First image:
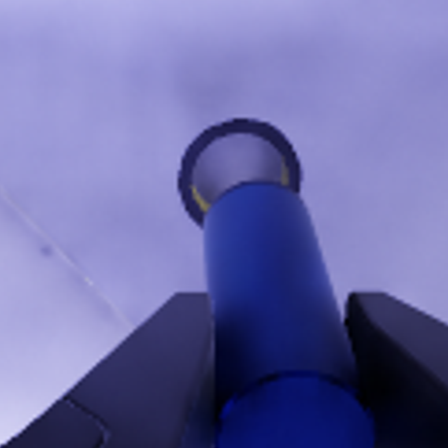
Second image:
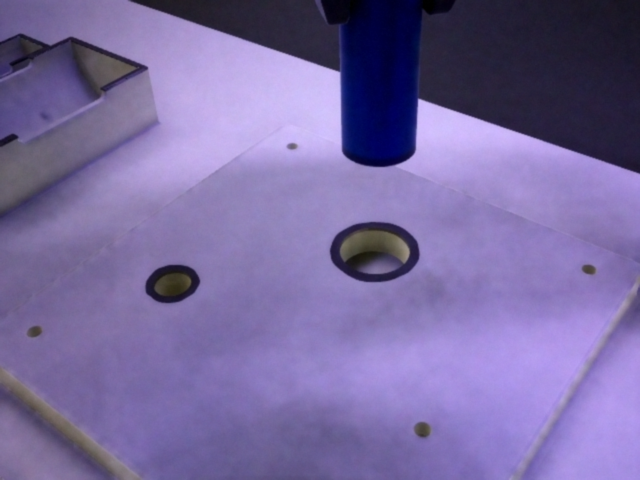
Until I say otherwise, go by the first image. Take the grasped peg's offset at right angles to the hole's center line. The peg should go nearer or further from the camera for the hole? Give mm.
Further, 1.5 mm.
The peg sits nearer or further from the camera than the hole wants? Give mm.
Nearer, 1.5 mm.
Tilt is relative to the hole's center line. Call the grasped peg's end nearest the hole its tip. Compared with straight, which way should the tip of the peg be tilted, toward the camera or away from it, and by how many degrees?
Away from the camera, 5°
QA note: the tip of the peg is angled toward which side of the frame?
Right
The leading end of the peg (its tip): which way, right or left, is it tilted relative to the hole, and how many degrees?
Right, 3°
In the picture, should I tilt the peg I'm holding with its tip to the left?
Yes
